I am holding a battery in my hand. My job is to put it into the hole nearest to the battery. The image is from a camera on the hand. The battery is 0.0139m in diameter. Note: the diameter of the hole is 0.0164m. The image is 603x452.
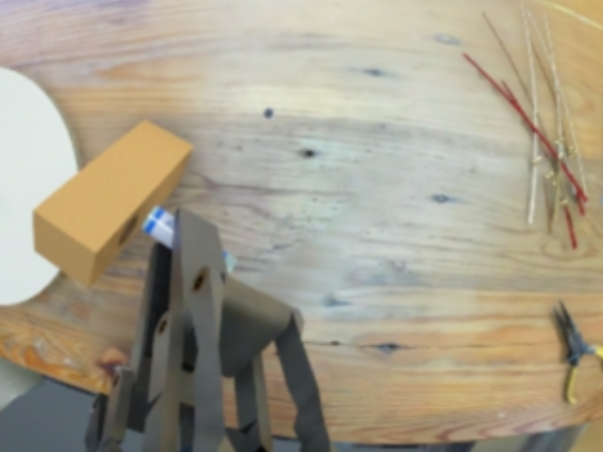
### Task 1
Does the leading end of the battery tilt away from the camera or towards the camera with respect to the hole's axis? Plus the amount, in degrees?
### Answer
6.3° towards
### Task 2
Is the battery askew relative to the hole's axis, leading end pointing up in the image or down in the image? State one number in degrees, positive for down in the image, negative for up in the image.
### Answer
-2.6
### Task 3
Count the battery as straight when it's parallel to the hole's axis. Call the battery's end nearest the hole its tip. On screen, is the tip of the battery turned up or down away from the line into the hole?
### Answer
up
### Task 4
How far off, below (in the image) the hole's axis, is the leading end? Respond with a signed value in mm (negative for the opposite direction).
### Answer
-11
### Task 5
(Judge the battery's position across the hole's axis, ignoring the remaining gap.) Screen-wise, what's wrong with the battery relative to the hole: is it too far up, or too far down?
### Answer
It's too far up on the screen.
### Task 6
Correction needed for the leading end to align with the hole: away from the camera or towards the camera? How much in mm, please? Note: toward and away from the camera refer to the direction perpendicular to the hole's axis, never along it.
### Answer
Hard to tell from this view: somewhere between 5 mm towards and 14 mm away. A closer look or another angle would help.
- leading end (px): (148, 216)
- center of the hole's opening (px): (128, 230)
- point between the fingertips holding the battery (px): (183, 240)
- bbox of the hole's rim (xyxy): [119, 217, 137, 244]
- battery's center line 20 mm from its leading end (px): (182, 239)
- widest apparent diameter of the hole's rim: 33 px
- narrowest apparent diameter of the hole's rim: 7 px
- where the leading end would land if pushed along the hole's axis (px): (138, 210)
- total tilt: 6.8°
